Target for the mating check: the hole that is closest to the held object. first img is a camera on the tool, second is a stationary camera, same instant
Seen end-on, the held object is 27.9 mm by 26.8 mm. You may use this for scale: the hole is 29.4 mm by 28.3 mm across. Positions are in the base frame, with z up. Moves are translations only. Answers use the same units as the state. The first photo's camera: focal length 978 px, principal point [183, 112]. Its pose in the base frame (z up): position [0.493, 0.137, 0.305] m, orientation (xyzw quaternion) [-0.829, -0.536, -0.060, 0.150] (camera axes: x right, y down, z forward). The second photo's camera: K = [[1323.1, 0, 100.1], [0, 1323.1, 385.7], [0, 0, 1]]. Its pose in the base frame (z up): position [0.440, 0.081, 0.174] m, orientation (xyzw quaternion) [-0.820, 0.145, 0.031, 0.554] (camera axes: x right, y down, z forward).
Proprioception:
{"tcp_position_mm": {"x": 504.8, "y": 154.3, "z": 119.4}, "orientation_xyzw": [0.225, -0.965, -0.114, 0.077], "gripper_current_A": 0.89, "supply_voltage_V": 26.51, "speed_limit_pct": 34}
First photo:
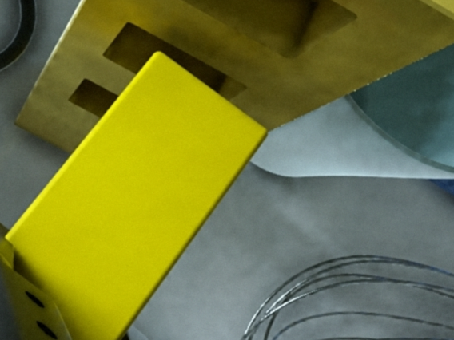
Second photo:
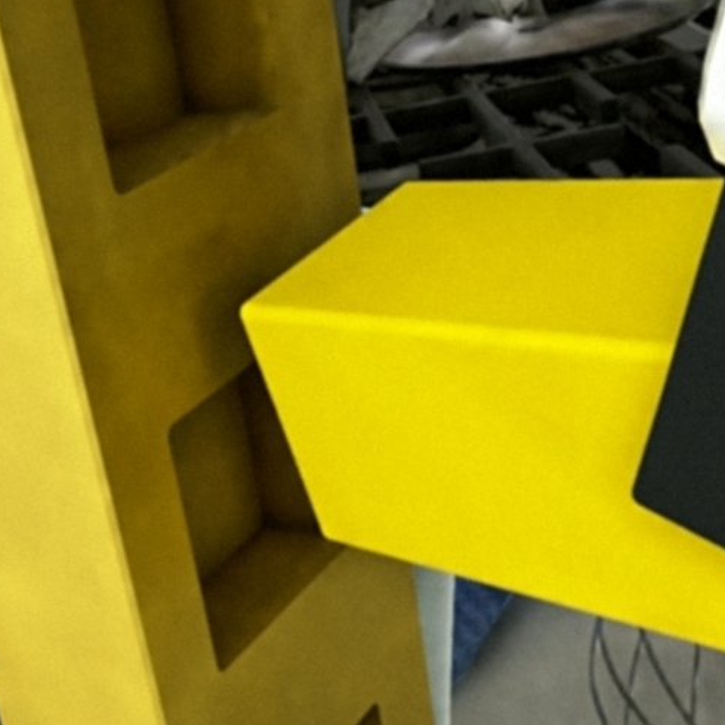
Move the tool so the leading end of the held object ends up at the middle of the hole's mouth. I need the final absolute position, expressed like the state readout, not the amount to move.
{"x": 493.0, "y": 157.0, "z": 106.2}
